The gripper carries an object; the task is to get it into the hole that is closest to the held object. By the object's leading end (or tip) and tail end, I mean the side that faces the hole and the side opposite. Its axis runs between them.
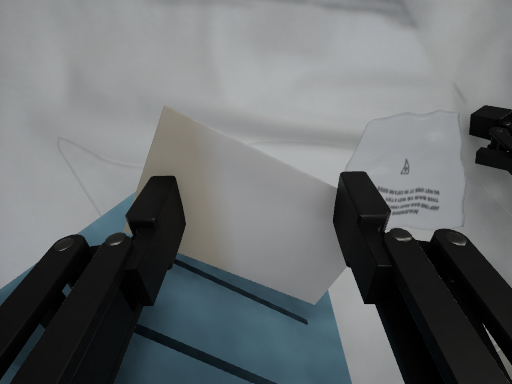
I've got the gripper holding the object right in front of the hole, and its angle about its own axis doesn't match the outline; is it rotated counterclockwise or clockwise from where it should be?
It's rotated 5° counterclockwise from where it should be.
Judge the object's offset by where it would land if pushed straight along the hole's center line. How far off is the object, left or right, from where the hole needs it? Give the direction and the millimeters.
2.1 mm left
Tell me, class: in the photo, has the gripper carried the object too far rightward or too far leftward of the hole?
It has carried it too far leftward.
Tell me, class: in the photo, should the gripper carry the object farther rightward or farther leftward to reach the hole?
It should carry it farther rightward.
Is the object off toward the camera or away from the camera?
toward the camera
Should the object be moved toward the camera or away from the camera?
away from the camera
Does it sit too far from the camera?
No.
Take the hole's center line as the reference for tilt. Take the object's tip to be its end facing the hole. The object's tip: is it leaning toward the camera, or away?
away
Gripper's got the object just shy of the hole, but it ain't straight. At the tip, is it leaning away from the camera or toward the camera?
Away
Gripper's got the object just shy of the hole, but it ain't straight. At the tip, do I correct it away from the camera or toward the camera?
Toward
